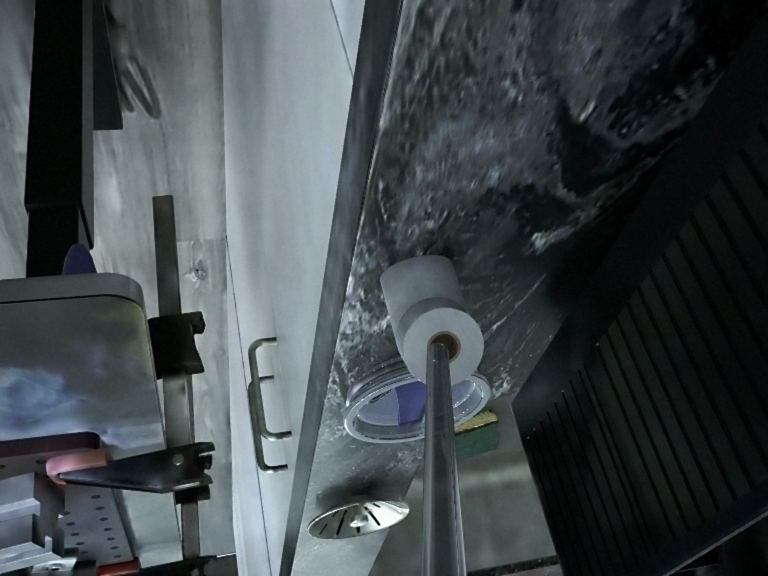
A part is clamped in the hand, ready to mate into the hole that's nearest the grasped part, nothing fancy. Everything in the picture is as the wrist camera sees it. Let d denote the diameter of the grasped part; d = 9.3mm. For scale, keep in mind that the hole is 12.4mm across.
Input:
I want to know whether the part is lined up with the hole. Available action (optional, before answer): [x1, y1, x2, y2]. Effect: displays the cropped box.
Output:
[390, 290, 490, 390]
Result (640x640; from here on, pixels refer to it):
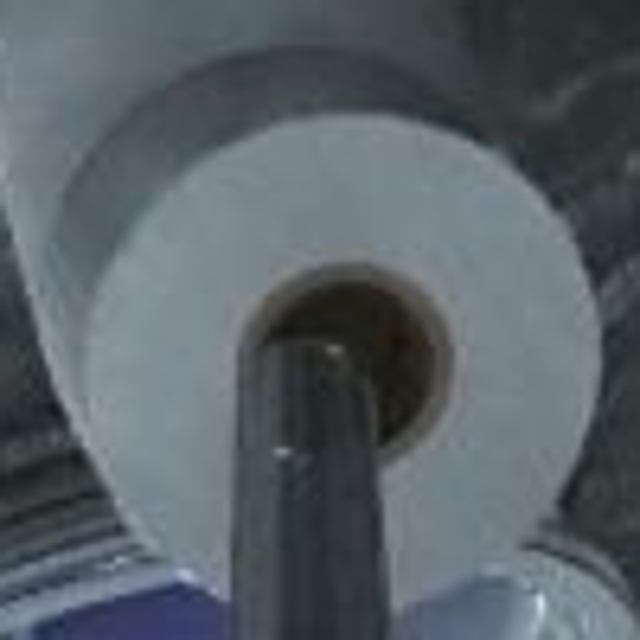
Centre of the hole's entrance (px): (345, 369)
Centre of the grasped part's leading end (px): (304, 404)
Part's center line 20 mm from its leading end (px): (306, 488)
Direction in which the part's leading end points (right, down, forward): [0.06, -0.18, 0.98]
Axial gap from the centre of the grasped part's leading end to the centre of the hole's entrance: 7 mm
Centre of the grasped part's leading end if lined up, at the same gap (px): (366, 399)
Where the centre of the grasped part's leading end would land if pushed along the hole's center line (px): (284, 374)
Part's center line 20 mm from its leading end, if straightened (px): (368, 498)
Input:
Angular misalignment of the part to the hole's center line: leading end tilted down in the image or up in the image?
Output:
Down
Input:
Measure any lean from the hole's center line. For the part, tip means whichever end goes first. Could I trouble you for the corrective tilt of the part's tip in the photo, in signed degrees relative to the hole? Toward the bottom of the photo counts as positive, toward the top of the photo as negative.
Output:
-2°
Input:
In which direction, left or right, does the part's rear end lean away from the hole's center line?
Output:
Left
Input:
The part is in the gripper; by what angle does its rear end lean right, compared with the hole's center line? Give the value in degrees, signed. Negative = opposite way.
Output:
-11
